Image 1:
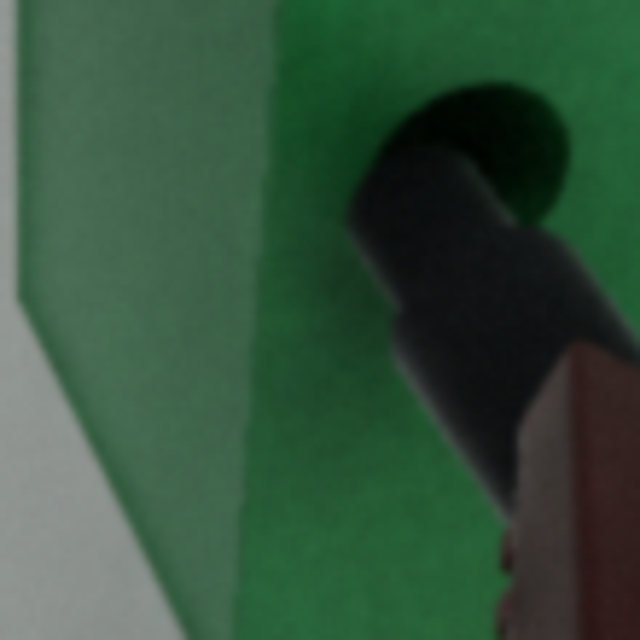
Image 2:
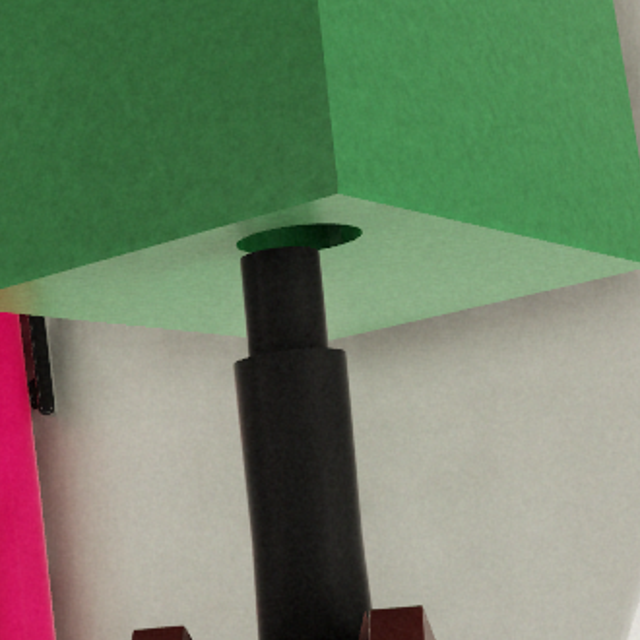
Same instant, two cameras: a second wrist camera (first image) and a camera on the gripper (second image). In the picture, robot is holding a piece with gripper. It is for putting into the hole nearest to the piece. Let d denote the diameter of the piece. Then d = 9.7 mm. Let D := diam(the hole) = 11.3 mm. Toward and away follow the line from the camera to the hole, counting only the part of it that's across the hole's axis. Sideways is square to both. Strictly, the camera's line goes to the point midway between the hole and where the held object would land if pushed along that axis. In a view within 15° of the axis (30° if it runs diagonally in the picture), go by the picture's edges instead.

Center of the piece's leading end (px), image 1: (412, 206)
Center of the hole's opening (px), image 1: (467, 181)
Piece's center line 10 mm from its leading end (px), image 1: (498, 326)
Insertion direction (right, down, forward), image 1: [-0.45, -0.60, 0.67]
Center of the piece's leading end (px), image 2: (279, 256)
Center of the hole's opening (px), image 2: (299, 239)
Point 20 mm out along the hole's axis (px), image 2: (322, 466)
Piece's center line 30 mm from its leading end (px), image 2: (315, 616)
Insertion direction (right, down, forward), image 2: [-0.12, -0.94, 0.31]
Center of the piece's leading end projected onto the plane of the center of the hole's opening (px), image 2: (277, 232)
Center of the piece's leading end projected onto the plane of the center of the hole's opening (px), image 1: (396, 183)
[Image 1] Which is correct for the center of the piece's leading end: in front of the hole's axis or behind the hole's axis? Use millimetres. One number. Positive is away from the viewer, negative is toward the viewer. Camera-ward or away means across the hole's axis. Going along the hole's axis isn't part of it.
-2.7
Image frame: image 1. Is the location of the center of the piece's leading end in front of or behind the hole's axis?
In front
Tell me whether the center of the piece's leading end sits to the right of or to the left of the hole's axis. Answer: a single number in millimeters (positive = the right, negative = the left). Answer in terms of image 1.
-2.9
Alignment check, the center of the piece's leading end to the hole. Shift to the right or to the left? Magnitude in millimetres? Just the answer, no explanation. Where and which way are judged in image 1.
Right, 2.9 mm
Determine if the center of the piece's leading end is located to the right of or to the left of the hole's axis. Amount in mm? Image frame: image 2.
Left, 1.9 mm
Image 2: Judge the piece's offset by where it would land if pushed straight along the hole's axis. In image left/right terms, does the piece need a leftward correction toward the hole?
No
